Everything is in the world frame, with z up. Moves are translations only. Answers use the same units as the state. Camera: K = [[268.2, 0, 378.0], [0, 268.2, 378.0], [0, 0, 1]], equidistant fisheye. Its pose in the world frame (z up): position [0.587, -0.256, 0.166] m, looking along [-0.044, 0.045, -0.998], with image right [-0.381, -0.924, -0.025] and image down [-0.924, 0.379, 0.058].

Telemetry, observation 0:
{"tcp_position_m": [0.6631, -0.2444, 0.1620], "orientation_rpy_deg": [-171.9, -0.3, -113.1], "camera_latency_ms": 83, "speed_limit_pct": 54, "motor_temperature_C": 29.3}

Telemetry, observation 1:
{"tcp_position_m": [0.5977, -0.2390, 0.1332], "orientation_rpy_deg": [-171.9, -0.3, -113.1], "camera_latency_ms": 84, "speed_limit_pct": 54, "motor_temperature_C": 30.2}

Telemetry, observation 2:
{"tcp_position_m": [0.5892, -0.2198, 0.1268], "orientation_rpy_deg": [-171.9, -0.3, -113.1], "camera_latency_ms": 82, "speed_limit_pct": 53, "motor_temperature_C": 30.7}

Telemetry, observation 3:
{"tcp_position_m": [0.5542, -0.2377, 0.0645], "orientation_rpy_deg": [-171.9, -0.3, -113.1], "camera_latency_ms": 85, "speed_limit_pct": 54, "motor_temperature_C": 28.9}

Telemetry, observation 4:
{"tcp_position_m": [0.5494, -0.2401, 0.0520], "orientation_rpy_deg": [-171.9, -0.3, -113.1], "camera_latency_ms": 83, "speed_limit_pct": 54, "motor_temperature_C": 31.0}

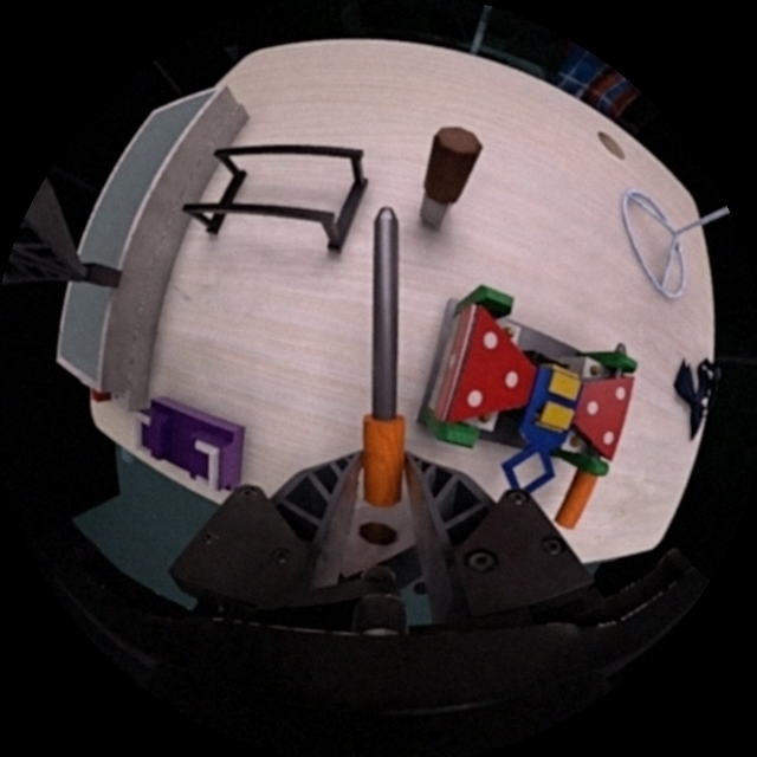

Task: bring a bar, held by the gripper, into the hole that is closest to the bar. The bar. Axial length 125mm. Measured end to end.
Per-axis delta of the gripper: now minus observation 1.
[-0.0483, -0.0011, -0.0812]
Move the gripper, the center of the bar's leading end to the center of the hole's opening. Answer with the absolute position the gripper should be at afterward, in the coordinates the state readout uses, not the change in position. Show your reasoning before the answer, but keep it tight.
Now at [0.5494, -0.2401, 0.0520]
Move by [-0.0172, 0.0092, 0.0025]
x: 0.5494 - 0.0172 = 0.5322
y: -0.2401 + 0.0092 = -0.2309
z: 0.0520 + 0.0025 = 0.0545
Answer: [0.5322, -0.2309, 0.0545]
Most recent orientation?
[-171.9, -0.3, -113.1]
